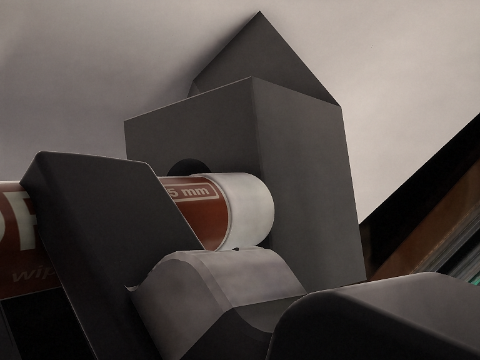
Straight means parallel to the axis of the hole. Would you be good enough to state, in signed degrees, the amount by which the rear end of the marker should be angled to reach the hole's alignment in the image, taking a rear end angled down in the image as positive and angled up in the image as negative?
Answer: -4°
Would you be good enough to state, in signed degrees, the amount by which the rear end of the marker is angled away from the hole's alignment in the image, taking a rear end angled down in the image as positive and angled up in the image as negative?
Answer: +4°
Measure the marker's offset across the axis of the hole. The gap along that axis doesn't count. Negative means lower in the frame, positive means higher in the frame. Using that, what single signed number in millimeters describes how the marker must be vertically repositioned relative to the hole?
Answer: +4 mm
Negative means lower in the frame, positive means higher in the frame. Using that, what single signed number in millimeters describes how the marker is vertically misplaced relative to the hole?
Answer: -4 mm
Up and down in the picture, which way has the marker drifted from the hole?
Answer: Down
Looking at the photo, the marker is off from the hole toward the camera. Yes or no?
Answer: Yes
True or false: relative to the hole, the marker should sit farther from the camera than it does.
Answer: True
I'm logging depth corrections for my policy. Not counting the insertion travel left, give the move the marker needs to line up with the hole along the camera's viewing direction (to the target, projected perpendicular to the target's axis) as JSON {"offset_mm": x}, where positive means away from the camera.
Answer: {"offset_mm": 19}
